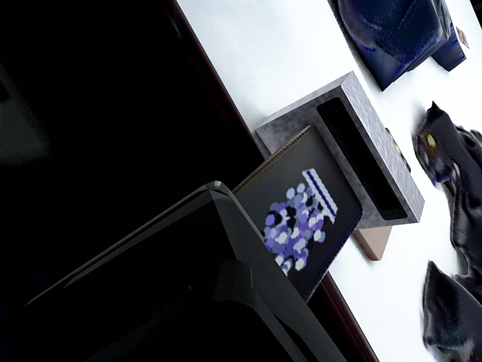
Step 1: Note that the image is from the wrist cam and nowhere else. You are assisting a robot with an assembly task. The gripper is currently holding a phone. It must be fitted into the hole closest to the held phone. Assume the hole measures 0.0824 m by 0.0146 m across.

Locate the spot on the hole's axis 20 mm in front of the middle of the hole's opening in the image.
(354, 181)
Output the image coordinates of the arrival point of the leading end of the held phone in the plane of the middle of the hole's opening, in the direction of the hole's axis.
(339, 163)
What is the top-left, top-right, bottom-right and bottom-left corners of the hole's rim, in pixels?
(324, 117), (343, 109), (400, 208), (380, 211)
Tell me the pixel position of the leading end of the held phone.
(335, 168)
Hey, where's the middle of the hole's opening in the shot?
(363, 164)
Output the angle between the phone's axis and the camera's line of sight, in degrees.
43°
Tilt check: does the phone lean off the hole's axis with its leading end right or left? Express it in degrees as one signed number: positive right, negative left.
6
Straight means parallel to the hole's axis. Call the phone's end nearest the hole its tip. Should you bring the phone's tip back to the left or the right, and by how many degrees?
The left, 6°
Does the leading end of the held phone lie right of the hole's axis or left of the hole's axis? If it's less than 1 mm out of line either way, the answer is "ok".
left
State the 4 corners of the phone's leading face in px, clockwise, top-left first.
(305, 127), (315, 123), (365, 209), (354, 210)
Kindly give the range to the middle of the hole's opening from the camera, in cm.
22.8 cm
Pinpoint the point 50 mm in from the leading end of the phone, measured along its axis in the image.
(299, 212)
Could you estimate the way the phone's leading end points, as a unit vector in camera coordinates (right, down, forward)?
[0.62, -0.56, 0.56]
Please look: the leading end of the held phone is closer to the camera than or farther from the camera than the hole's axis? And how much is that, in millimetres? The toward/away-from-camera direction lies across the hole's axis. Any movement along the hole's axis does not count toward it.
farther, 8.8 mm
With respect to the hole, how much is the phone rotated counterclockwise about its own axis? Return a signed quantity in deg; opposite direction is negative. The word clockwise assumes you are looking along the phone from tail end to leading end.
1
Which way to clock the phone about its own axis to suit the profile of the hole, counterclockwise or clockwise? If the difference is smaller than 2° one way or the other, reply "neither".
neither
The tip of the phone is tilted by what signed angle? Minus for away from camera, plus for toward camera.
+2°
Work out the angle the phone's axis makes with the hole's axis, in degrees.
6°
